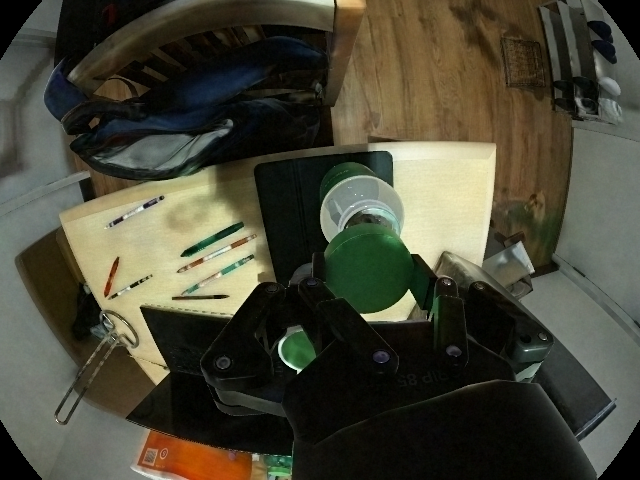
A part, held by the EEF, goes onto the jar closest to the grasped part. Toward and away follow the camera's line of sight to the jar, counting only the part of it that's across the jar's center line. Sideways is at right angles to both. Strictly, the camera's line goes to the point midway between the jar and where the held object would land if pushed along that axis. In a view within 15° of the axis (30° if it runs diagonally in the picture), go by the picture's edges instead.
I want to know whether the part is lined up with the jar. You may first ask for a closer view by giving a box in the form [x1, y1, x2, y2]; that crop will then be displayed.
[290, 170, 430, 310]
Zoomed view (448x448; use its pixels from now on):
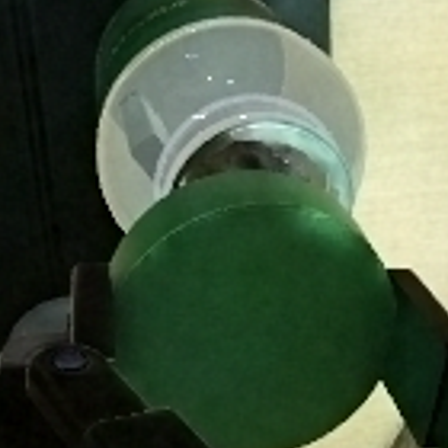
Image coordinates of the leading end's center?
(242, 302)
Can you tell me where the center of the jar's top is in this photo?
(262, 213)
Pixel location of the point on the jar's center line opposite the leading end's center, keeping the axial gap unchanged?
(292, 276)
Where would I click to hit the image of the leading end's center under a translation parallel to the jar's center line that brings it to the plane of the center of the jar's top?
(219, 236)
